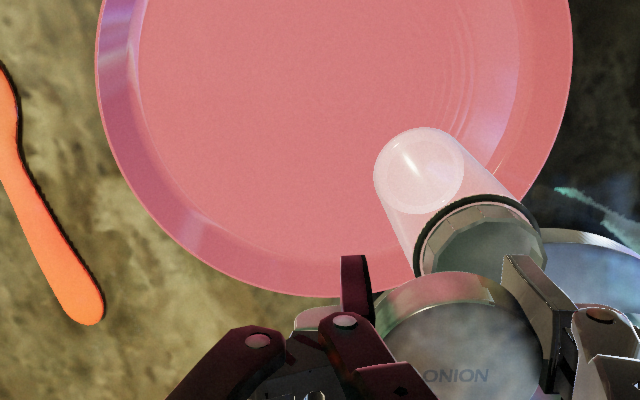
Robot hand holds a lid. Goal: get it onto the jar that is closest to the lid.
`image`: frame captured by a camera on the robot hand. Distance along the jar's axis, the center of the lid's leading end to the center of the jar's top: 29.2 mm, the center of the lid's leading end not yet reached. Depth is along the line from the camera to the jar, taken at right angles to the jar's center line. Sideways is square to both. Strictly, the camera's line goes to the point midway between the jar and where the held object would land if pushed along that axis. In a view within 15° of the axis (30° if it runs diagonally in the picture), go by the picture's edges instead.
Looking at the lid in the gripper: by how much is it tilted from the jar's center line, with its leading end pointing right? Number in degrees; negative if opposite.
5
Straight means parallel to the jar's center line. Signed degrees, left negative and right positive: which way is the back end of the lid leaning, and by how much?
-5°
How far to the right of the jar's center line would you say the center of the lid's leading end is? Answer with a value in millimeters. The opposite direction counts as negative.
-20.9
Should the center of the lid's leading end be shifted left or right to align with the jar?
Right
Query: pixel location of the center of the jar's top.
(488, 270)
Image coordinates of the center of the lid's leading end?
(444, 341)
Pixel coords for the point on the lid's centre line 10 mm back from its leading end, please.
(452, 367)
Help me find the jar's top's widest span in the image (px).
121 px
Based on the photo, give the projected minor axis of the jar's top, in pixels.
98 px
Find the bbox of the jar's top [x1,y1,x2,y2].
[430, 217, 546, 320]
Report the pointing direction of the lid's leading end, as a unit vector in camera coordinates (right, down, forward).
[-0.01, -0.41, 0.91]
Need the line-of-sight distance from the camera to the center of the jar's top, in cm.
18.6 cm
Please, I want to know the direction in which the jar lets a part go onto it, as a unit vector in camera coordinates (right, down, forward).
[-0.09, -0.40, 0.91]
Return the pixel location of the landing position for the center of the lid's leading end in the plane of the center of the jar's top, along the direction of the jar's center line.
(417, 282)
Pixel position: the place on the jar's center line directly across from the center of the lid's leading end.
(528, 326)
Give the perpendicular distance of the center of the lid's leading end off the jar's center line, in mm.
22.6 mm
